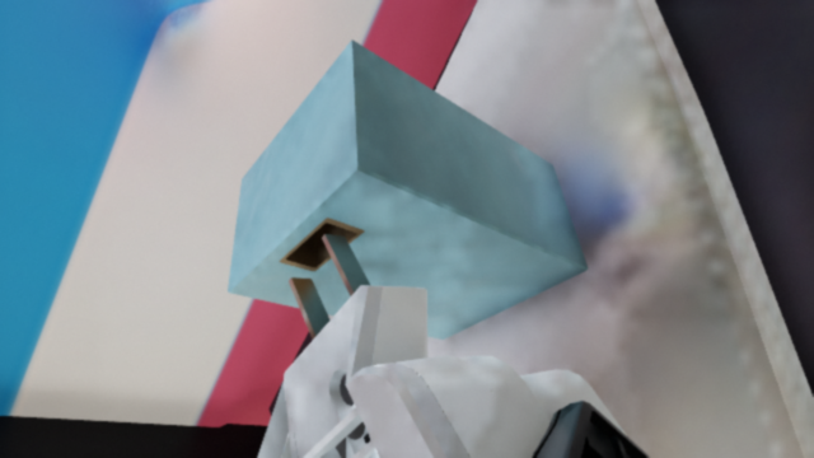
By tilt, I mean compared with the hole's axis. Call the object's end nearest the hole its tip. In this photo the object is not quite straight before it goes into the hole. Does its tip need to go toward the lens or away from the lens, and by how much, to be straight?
Toward the lens, 6°

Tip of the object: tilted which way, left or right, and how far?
21° to the left

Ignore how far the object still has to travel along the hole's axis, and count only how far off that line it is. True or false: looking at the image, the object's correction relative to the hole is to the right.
True

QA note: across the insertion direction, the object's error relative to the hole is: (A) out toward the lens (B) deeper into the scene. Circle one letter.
A

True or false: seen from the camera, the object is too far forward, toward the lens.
True
